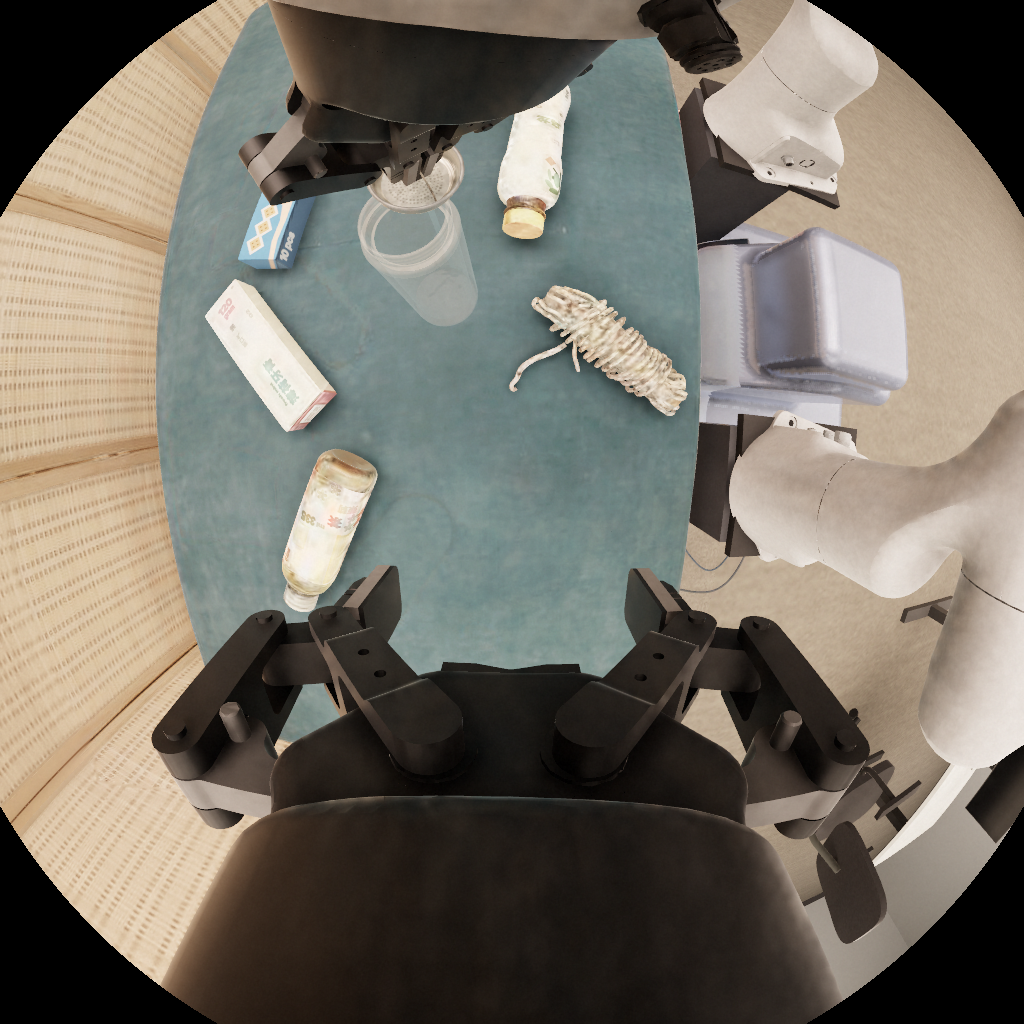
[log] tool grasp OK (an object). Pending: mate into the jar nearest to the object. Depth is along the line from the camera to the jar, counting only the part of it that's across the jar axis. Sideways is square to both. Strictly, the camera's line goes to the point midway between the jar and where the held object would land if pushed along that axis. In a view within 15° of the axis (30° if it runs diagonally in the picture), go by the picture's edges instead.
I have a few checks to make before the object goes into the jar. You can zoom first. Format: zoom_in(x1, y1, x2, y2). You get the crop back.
zoom_in(290, 140, 540, 390)
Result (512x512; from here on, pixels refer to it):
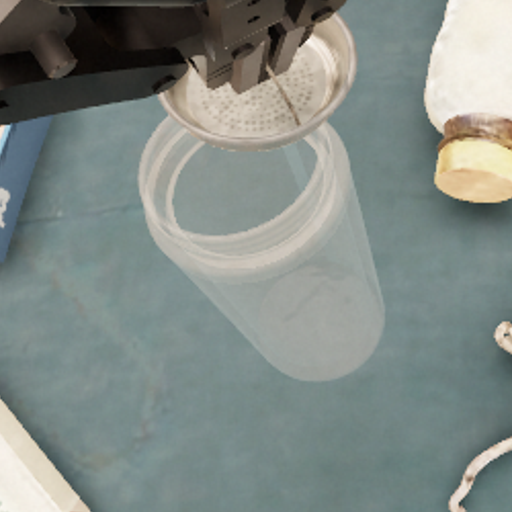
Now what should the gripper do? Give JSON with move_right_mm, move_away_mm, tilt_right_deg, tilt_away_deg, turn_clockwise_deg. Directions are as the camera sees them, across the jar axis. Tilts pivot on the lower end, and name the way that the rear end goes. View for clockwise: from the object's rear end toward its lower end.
{"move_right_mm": -15.7, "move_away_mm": -2.6, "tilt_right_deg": -8, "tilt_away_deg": 8, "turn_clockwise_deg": 0}
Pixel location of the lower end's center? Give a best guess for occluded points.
(256, 85)
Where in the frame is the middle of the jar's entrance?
(229, 157)
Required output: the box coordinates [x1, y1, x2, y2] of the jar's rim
[144, 88, 317, 233]
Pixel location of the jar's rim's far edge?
(200, 97)
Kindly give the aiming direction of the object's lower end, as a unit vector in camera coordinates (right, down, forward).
[-0.19, -0.31, 0.93]
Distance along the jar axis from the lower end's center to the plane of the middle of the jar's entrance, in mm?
27.0 mm
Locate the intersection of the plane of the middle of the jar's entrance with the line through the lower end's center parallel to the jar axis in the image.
(274, 129)
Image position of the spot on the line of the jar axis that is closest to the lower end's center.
(206, 116)
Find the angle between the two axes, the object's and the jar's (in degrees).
11
